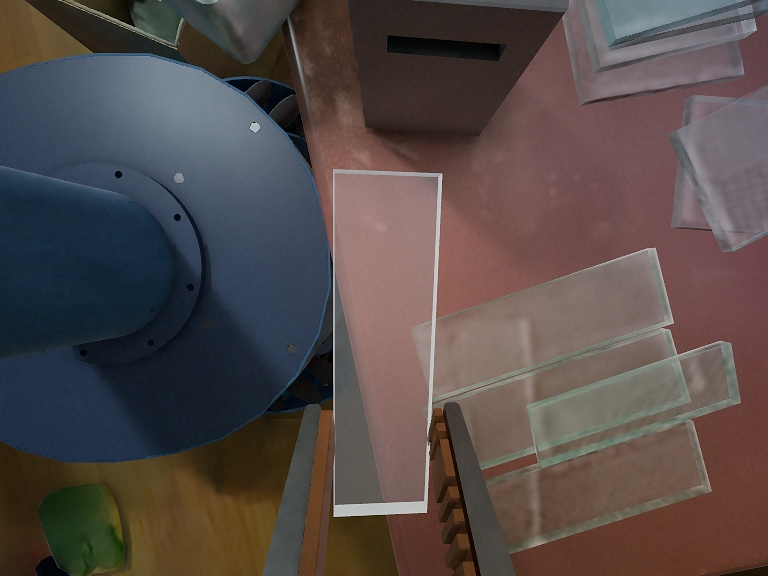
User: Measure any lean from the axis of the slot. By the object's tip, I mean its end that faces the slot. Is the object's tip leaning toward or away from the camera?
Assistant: It's leaning toward the camera.
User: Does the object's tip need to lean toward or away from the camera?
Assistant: It needs to lean away from the camera.
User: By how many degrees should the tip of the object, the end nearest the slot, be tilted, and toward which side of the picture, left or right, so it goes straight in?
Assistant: 3° to the right
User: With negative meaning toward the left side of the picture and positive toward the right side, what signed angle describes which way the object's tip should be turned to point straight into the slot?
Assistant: +3°
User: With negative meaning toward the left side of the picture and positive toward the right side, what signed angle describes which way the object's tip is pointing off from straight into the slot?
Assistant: -3°
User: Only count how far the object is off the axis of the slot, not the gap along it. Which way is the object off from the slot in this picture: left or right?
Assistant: left
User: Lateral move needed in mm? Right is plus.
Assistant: 11.5 mm
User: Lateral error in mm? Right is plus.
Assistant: -11.5 mm
